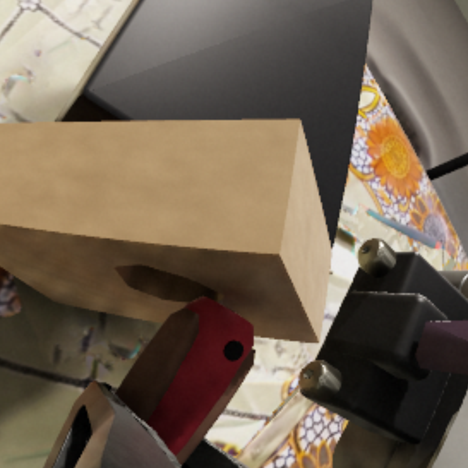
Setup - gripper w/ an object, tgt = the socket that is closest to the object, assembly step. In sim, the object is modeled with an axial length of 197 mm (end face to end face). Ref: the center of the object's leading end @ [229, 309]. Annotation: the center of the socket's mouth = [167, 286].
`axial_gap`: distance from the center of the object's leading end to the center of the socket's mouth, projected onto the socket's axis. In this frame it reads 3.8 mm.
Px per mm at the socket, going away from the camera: 0.8
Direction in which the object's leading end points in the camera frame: [0.54, -0.78, 0.33]
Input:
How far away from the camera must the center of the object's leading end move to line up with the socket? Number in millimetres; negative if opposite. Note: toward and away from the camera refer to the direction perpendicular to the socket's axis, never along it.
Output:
6
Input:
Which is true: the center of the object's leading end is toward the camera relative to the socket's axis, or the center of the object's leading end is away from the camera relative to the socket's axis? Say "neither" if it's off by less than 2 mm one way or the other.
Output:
Toward
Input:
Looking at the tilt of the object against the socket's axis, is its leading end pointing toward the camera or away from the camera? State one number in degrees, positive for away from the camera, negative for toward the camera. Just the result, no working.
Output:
-10
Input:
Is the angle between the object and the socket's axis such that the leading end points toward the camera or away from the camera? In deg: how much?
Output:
10° toward
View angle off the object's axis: 85°
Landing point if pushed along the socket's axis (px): [232, 297]
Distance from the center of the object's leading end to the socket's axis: 21 mm
